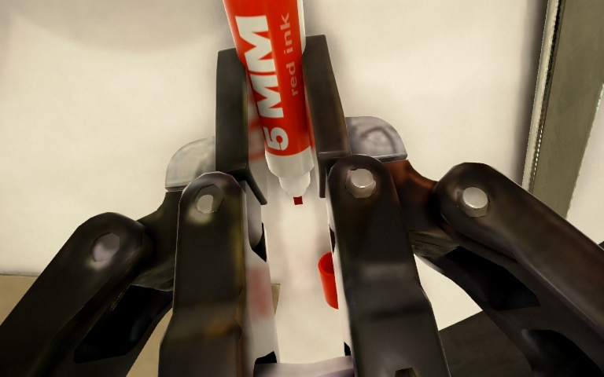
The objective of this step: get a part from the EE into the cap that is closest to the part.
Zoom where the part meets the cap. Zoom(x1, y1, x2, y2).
zoom(230, 140, 420, 330)
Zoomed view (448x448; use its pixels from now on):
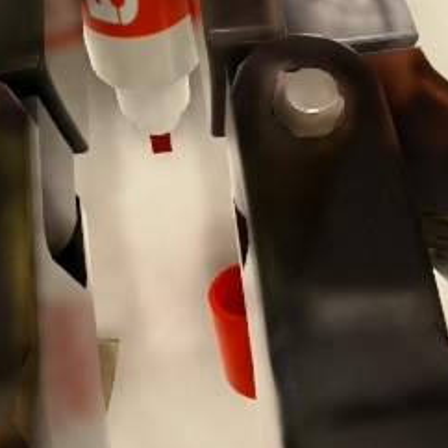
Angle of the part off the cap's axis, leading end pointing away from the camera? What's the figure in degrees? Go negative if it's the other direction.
13
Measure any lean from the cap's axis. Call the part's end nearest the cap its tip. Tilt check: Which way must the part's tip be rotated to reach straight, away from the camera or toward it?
The tip must be rotated 13° toward the camera.
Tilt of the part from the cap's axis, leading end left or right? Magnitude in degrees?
6° left
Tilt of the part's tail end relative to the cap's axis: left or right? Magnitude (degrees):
6° right
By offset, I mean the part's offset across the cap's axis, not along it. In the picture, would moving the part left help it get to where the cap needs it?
No
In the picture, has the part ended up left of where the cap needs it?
Yes
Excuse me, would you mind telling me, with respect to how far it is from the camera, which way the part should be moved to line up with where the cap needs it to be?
Nearer the camera
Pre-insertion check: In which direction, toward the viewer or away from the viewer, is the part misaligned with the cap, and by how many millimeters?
Away from the viewer, 4.1 mm
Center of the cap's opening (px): (245, 289)
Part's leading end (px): (162, 145)
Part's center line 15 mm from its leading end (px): (151, 83)
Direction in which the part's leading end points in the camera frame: [0.10, 0.67, 0.73]
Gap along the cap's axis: 3.58 cm
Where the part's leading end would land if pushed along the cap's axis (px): (207, 284)
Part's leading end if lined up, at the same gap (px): (205, 148)
